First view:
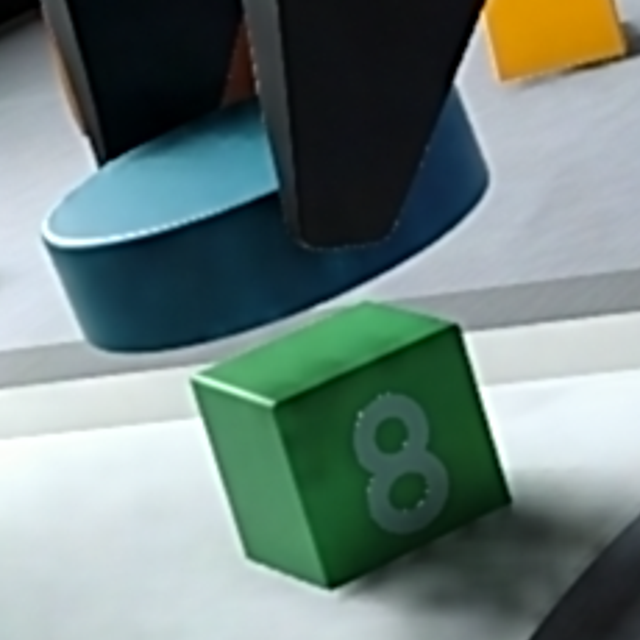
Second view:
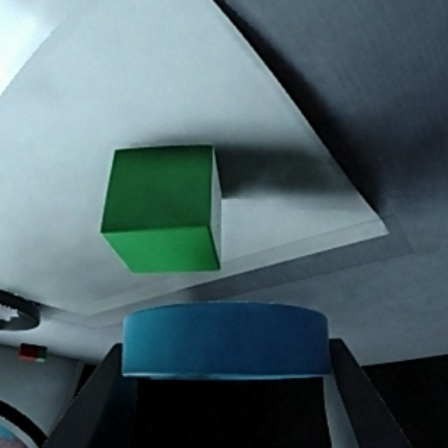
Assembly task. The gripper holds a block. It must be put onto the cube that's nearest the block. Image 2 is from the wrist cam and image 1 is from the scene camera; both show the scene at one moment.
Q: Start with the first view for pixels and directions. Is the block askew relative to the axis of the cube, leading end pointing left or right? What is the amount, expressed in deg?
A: 4 degrees right
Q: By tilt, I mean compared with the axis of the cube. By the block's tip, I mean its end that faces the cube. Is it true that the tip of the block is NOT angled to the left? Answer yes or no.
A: yes
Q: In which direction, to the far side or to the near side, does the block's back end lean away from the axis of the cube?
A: Near side
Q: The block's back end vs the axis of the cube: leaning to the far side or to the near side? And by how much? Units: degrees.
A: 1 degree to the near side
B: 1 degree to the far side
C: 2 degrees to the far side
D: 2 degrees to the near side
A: D
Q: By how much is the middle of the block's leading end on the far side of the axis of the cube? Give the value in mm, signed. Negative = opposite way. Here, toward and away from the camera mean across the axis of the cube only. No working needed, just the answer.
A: -16.6
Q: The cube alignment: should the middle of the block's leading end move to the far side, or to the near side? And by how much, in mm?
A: 16.6 mm to the far side
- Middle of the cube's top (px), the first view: [321, 348]
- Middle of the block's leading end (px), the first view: [289, 255]
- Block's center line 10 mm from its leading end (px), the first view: [258, 179]
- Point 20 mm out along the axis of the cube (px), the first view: [275, 199]
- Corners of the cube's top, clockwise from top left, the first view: [183, 375], [367, 295], [464, 320], [271, 406]
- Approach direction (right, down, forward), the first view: [0.27, 0.95, 0.18]
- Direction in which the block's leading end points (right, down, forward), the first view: [0.34, 0.92, 0.21]
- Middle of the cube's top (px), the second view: [165, 254]
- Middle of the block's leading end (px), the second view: [225, 322]
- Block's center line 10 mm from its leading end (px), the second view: [226, 361]
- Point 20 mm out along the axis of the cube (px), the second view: [160, 330]
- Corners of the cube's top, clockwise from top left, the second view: [97, 233], [211, 227], [222, 272], [131, 275]
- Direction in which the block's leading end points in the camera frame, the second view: [-0.01, -0.97, 0.24]
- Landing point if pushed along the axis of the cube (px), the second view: [225, 262]
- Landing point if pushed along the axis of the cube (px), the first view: [329, 384]
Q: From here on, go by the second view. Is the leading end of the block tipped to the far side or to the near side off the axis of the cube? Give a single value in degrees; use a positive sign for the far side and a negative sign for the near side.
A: -5
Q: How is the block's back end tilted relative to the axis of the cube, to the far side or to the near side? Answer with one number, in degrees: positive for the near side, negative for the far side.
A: -5
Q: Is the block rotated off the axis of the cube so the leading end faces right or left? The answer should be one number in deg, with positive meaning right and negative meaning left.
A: -1
